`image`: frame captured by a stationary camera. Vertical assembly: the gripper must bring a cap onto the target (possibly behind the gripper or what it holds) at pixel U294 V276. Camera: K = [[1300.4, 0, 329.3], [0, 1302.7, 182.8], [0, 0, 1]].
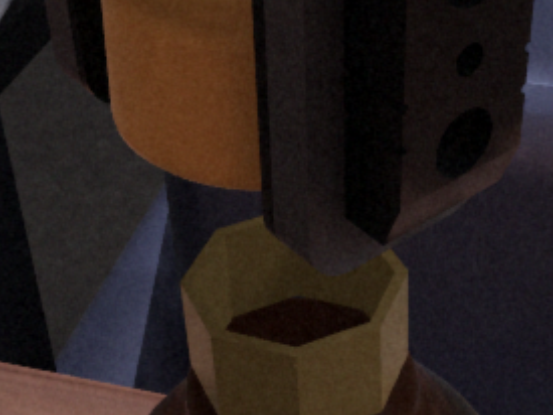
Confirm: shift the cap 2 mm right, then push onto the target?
No. Swing the cap's tail end 2° left, pivoting on its lower end. Then make that move, and guide it straight on.

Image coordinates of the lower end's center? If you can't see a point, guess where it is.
(266, 108)

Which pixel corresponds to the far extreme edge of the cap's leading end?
(262, 34)

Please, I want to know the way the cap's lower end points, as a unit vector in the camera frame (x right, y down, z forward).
[-0.01, 0.82, 0.57]

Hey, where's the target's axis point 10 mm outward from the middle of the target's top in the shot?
(289, 206)

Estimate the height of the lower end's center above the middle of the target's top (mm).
23 mm

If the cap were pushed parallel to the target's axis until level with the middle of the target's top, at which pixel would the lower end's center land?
(279, 283)

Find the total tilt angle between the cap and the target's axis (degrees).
3°
